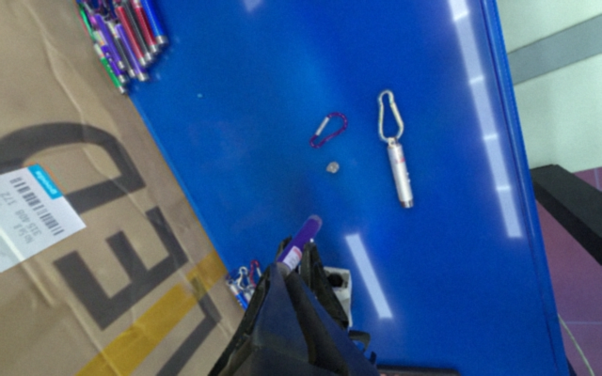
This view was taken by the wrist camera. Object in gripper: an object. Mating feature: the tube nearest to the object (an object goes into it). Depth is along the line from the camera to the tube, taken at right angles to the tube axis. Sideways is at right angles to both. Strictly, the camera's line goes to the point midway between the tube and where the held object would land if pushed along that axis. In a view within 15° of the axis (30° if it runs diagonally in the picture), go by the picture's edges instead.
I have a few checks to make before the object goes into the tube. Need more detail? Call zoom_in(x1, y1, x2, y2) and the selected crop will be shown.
zoom_in(220, 220, 320, 320)
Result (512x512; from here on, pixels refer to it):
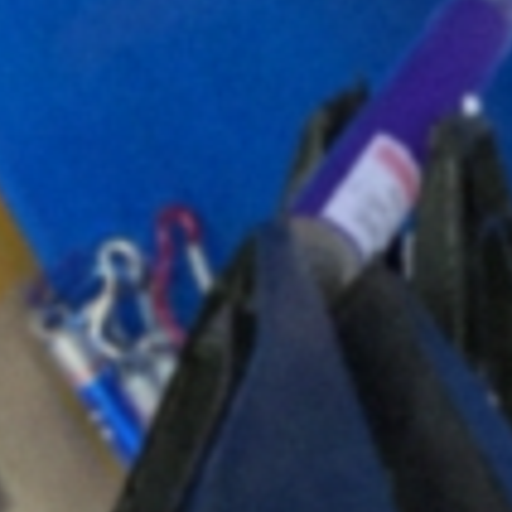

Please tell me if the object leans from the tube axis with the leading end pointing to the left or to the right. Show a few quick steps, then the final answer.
Leading end at (306, 270)
10 mm back along its center line: (304, 336)
If it were straight, that would be at (266, 329)
The difference has a component of 35.1 px to the right
At about 8.94 px/mm, that's 35.1 / 8.94 = 3.9 mm
Its back end leans asin(3.9 / 10) = 23° that way, so its leading end points to the left
So: Left
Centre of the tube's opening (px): (316, 256)
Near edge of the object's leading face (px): (320, 244)
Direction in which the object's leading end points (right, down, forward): [-0.05, -0.44, 0.90]
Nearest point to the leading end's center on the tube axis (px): (307, 269)
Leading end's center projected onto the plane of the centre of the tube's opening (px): (315, 257)
